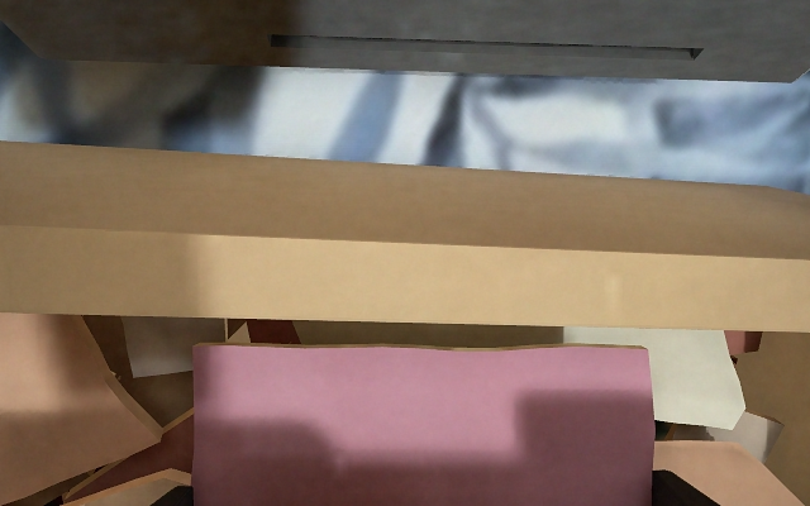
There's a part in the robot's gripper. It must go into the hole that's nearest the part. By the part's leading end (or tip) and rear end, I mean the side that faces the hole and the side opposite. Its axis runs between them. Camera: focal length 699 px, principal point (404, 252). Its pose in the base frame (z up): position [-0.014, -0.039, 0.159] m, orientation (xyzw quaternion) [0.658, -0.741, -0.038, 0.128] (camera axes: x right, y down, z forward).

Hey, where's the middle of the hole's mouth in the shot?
(484, 47)

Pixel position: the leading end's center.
(418, 343)

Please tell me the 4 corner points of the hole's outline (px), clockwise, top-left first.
(266, 34), (704, 48), (693, 60), (270, 46)

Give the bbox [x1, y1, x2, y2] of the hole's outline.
[266, 34, 704, 60]

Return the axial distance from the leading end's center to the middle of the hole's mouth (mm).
48.2 mm

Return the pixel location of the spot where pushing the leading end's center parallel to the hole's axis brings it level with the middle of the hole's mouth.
(425, 52)

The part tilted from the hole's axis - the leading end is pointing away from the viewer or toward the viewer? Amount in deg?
toward, 14°

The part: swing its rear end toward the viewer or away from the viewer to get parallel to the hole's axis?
toward

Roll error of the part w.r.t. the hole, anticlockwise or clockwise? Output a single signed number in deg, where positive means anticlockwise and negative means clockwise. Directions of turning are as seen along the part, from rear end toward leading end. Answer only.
3

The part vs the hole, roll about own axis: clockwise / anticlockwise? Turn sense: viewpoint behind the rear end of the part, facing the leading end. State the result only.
anticlockwise

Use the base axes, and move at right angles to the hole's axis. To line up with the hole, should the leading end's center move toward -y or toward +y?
-y

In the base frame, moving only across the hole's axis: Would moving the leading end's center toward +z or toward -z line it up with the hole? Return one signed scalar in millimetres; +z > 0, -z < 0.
3.4

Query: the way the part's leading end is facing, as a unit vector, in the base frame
[0.97, -0.12, -0.20]

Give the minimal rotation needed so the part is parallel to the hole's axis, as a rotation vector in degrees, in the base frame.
[1, 13, -4]

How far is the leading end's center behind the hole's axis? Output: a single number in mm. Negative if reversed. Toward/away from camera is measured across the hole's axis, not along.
1.5
